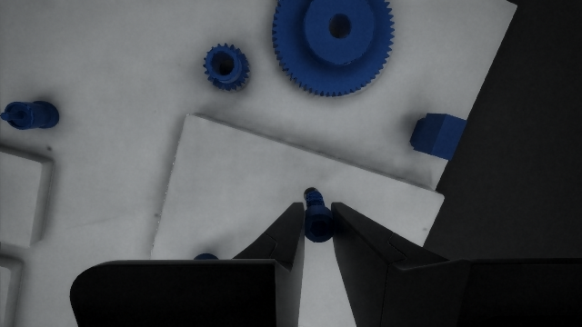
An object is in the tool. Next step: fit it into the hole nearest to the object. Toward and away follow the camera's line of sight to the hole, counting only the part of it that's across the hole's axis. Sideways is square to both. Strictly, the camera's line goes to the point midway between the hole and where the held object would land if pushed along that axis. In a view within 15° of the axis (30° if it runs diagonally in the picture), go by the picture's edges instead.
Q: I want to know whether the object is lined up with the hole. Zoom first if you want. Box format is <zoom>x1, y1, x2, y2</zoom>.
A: <zoom>250, 150, 350, 250</zoom>
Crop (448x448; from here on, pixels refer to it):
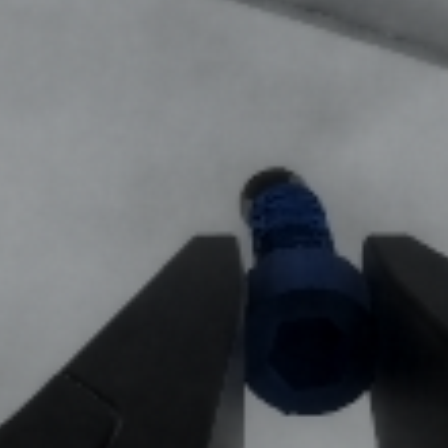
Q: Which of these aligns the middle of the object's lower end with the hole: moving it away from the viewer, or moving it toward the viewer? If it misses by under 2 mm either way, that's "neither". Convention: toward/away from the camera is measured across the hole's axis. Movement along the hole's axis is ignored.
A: away
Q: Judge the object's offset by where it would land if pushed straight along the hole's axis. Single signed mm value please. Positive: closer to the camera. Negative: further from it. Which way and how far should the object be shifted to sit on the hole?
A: -4.8
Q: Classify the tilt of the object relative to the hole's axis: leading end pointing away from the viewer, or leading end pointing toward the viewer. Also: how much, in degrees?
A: toward, 2°
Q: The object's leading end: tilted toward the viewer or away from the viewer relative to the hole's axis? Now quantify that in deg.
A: toward, 2°
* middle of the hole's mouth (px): [275, 203]
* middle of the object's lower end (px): [286, 215]
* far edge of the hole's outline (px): [290, 233]
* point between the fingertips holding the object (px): [286, 289]
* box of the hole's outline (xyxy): [240, 168, 310, 237]
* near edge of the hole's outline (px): [260, 172]
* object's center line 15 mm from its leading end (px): [299, 280]
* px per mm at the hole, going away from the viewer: 7.6
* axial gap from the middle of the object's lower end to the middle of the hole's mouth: 17.2 mm
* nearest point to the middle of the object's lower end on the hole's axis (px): [299, 254]
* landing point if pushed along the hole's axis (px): [263, 168]
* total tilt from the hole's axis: 7°
